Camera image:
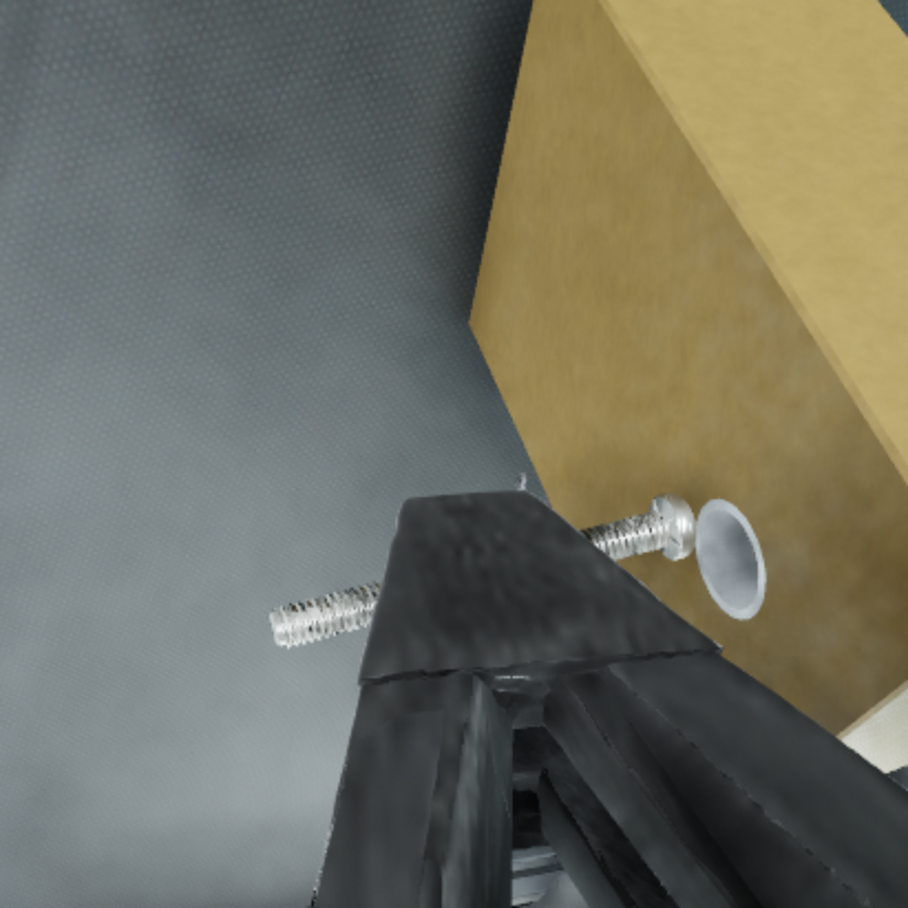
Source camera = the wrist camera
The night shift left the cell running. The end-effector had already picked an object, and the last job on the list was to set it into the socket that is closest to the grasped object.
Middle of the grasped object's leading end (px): (687,521)
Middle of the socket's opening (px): (728,559)
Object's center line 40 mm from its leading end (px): (301,622)
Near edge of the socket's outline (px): (755,553)
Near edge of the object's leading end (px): (701,517)
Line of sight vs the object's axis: 65.4°
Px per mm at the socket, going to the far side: 4.5
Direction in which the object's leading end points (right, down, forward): [0.92, -0.24, 0.30]
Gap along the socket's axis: 7.9 mm
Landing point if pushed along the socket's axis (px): (751,505)
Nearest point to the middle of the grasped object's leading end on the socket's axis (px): (668,576)
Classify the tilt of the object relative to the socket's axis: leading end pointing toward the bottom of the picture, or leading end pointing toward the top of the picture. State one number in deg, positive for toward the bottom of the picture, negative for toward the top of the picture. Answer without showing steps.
-0.2
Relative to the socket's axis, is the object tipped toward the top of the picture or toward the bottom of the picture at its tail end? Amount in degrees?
Down, 0.2°
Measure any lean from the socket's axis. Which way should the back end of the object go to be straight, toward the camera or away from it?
Toward the camera, by 4.2°.
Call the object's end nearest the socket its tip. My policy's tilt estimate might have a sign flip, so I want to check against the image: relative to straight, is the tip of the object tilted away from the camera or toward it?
The tip is tilted toward the camera.
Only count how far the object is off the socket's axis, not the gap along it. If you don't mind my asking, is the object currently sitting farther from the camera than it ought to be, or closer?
closer
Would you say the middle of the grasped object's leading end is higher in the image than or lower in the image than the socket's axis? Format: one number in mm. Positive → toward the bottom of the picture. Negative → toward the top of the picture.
-5.1
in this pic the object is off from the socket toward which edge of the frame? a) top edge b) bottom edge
a
